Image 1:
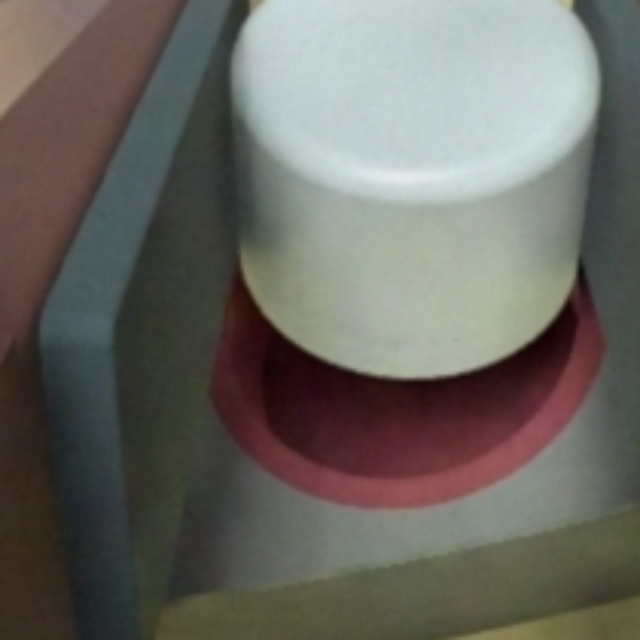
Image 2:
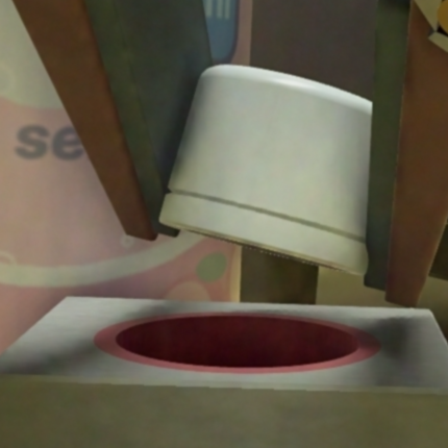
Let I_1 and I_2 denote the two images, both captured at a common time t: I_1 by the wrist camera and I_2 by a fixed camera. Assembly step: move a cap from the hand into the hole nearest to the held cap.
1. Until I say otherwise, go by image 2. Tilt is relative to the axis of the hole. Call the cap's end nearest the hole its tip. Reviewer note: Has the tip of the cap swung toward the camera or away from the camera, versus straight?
The tip has swung 9° toward the camera.

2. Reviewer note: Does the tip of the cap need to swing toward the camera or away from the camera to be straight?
The tip needs to swing 9° away from the camera.

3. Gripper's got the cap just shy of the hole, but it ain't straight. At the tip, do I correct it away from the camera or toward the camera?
Away

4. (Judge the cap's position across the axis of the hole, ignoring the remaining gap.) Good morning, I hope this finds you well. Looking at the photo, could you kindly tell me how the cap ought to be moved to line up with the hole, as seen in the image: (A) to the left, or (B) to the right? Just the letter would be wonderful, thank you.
A

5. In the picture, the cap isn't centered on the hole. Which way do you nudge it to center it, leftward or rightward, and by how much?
Leftward, 2.6 mm

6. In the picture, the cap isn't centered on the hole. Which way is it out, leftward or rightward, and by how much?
Rightward, 2.6 mm

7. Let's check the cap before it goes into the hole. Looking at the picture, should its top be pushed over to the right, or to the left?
Left

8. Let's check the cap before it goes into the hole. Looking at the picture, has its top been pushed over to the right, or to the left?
Right

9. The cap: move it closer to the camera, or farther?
Farther
